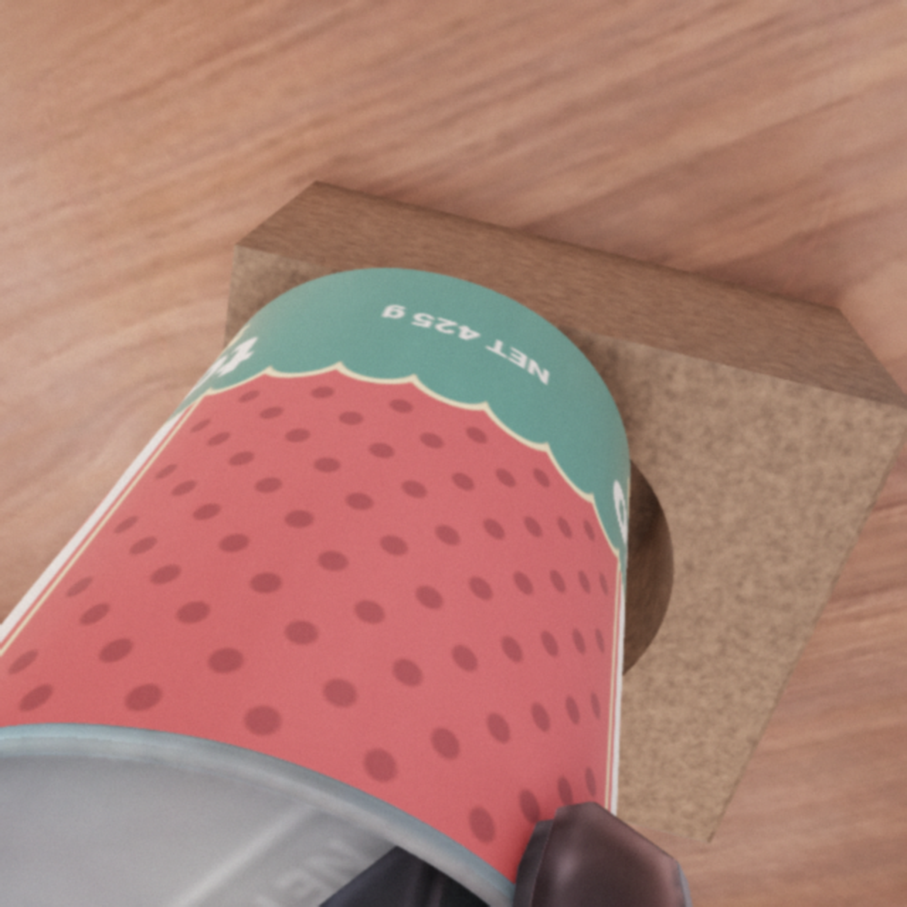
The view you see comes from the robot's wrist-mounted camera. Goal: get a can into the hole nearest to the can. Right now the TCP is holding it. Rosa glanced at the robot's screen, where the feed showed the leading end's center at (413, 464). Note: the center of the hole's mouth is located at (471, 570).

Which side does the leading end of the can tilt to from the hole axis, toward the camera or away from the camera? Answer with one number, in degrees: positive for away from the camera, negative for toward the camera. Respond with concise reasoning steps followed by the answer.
If it were straight, the can would be seen about 28° from end-on
It's seen about 36° from end-on
Its back end leans 36 - 28 = 8° away from the camera, so its leading end points toward the camera
Answer: -8
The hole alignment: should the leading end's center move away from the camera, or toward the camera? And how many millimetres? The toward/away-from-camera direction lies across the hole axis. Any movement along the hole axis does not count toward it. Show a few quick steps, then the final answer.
Leading end at (413, 464), hole at (471, 570)
Gap along the axis ≈ 5.6 mm
Pushed straight in, it lands at (419, 448)
Its miss has a component of 105.4 px toward the camera
Scale that way ≈ 5.35 px/mm
Offset = 105.4 / 5.35 = 19.7 mm
Answer: 19.7 mm away
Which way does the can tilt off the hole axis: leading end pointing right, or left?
right
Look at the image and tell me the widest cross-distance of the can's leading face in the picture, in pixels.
430
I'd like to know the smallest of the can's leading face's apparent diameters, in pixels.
344
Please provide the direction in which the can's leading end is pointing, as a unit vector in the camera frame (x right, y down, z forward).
[0.17, -0.54, 0.82]
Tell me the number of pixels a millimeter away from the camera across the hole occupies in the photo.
5.1
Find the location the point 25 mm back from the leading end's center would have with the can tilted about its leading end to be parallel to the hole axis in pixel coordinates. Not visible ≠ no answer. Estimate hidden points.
(384, 552)
